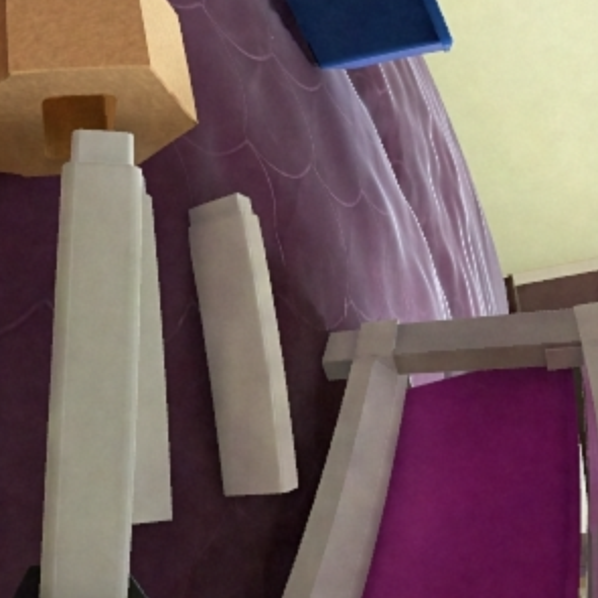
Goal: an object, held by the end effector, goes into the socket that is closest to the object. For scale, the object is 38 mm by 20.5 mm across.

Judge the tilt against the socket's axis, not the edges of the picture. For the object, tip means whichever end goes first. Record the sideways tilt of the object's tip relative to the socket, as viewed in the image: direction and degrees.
Right, 7°
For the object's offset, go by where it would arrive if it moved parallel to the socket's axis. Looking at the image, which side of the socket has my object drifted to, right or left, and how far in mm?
Right, 5 mm
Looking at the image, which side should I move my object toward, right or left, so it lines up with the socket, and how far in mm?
Left, 5 mm
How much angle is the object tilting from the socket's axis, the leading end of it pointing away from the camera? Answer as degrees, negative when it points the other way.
1
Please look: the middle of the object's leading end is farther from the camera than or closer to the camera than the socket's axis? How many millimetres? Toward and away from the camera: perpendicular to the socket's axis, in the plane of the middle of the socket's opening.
14 mm closer
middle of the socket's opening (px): (78, 128)
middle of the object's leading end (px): (99, 160)
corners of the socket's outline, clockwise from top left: (40, 97), (117, 93), (109, 155), (45, 159)
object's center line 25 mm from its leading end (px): (96, 240)
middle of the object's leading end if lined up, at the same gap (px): (83, 181)
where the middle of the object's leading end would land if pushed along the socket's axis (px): (93, 104)
